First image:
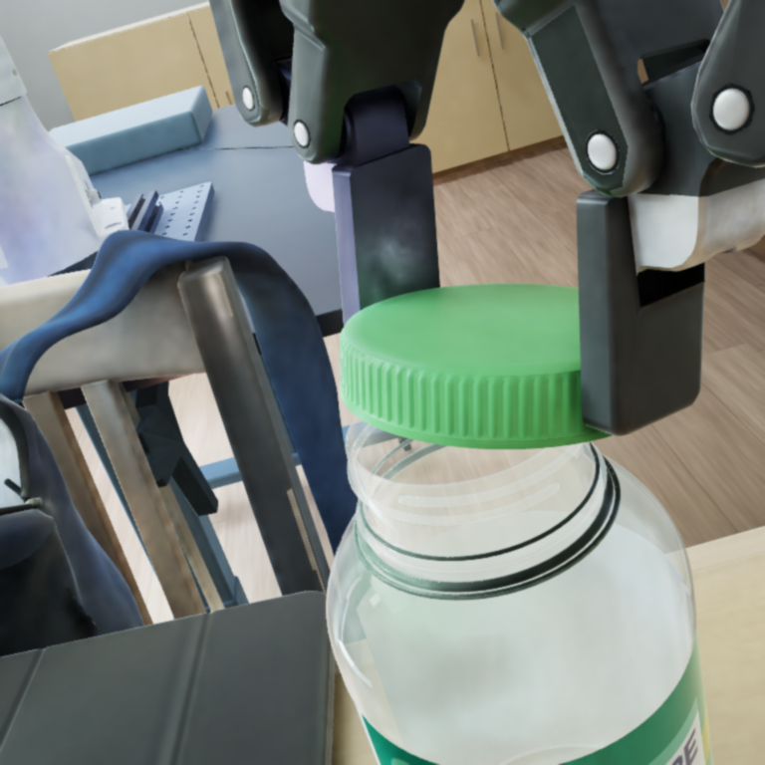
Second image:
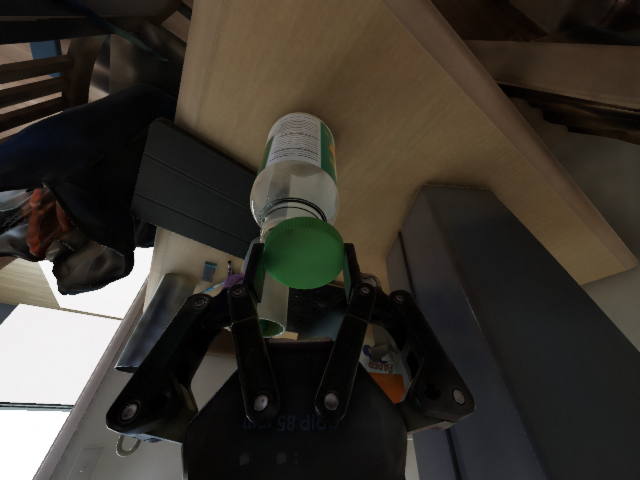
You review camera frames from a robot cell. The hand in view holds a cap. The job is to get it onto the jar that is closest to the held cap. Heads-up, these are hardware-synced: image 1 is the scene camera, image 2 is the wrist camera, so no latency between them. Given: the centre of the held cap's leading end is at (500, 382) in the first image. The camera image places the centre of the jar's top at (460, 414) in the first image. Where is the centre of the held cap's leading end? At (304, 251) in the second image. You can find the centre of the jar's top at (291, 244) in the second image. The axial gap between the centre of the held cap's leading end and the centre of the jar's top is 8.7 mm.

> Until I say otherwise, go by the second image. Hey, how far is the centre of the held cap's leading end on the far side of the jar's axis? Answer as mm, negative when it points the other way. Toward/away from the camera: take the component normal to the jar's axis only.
-3.9
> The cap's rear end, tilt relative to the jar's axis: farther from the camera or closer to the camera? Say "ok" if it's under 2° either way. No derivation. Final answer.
closer
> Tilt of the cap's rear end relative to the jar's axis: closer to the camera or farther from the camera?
closer
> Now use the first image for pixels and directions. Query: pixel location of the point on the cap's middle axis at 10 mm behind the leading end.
(500, 331)
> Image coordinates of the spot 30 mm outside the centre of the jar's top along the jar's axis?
(425, 276)
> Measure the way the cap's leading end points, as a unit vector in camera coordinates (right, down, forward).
[0.04, 0.94, 0.34]
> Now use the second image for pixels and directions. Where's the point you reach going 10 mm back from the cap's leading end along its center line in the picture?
(304, 259)
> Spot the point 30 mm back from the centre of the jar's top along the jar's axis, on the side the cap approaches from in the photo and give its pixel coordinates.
(287, 277)
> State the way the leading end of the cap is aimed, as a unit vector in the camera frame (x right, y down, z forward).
[-0.03, -0.58, 0.81]
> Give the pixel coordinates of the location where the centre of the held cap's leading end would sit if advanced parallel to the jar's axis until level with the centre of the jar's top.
(305, 242)
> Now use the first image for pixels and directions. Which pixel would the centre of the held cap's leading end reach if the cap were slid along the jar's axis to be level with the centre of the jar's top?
(509, 421)
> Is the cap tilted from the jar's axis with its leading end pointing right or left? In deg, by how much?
12.0° left
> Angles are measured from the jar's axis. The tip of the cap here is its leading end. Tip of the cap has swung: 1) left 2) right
1
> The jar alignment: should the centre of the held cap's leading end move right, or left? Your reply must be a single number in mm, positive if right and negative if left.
-8.9
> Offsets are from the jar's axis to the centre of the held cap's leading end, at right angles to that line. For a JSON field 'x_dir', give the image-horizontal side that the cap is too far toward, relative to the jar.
right
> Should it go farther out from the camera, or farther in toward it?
Farther out from the camera, 6.8 mm.
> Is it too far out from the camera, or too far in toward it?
Too far in toward the camera, 6.8 mm.
